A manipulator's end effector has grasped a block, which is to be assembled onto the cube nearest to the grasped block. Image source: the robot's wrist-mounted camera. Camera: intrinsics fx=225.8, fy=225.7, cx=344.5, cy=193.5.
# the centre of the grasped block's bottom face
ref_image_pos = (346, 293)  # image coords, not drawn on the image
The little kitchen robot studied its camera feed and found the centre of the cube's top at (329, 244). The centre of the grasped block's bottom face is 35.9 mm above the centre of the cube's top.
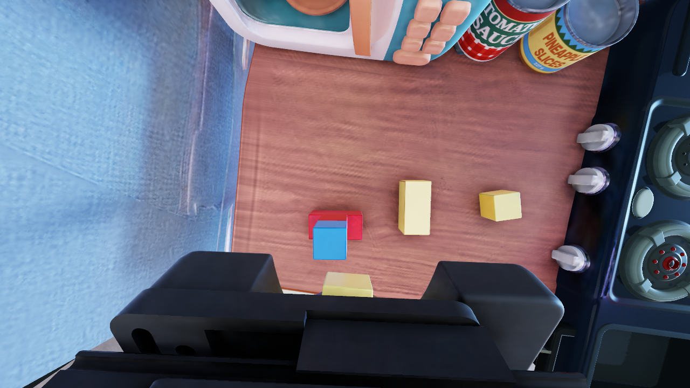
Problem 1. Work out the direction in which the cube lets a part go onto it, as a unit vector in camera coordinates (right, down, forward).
[0.01, -0.10, 1.00]
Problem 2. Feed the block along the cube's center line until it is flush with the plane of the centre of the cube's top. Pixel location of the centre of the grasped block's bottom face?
(346, 271)
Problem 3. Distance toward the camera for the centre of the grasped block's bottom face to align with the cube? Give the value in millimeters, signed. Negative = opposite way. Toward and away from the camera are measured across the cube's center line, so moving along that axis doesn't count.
22.6
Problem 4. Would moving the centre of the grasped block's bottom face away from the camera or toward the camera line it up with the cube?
toward
